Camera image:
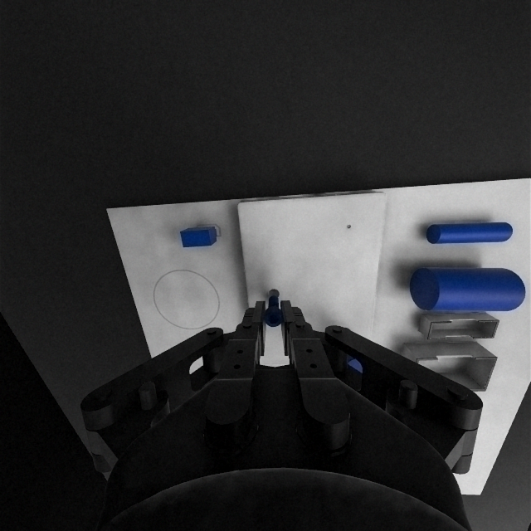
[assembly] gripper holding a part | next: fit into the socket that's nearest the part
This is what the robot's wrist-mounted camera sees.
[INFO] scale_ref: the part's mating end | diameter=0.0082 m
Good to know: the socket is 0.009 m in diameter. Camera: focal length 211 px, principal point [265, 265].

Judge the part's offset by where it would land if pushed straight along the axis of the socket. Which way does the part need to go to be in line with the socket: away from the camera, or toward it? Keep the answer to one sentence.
It needs to go toward the camera.

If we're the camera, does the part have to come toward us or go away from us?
toward us

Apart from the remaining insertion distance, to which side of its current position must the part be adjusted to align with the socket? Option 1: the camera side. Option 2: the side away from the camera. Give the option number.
1
